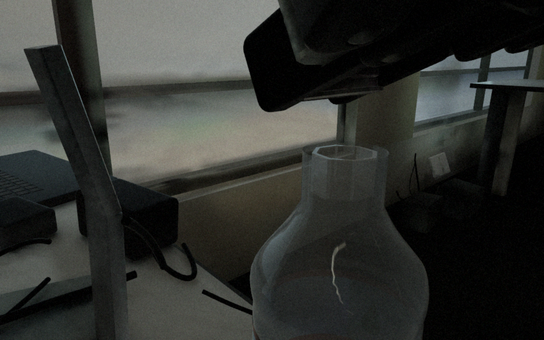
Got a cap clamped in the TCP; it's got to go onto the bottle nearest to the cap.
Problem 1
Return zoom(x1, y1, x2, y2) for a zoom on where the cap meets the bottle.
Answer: zoom(230, 30, 430, 230)
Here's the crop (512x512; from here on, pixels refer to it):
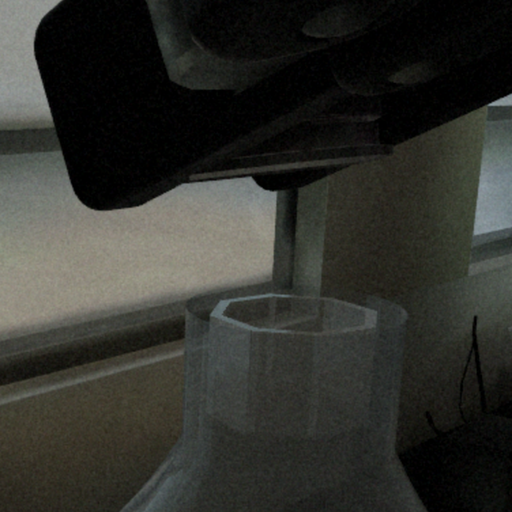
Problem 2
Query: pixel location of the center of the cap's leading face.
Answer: x=264, y=173
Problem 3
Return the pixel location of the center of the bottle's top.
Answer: x=294, y=313
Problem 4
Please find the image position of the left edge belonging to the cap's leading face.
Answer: x=141, y=187
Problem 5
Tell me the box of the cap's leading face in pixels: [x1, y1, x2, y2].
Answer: [141, 158, 393, 187]
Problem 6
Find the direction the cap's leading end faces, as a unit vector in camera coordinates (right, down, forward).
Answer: [0.11, 0.98, 0.15]
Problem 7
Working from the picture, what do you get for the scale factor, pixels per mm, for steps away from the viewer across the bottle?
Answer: 1.9
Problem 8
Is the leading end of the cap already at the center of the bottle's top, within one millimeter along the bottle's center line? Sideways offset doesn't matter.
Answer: no
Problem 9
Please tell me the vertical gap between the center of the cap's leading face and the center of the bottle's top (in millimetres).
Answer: 18 mm
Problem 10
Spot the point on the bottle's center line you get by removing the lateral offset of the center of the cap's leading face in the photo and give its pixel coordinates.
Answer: x=303, y=164
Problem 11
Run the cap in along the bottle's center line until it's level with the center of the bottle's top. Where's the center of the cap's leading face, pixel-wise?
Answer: x=256, y=334
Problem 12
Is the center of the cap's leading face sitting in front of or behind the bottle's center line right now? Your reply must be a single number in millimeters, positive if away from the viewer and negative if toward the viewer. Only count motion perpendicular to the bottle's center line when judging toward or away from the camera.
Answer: -11
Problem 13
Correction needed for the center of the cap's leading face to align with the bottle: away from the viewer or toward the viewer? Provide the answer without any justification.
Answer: away
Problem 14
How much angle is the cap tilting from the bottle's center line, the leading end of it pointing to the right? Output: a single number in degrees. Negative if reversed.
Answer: 8
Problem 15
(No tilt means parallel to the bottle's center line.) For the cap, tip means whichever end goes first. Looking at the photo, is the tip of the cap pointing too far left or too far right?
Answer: It's pointing too far right.
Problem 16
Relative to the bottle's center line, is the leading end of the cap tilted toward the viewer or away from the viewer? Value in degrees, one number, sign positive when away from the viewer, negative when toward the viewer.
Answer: -7
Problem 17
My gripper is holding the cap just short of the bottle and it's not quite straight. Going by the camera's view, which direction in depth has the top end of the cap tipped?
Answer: Away from the camera
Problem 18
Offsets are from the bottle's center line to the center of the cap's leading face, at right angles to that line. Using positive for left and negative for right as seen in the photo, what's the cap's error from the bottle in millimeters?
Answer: +4 mm
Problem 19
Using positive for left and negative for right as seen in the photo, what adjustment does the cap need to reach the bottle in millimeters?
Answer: -4 mm
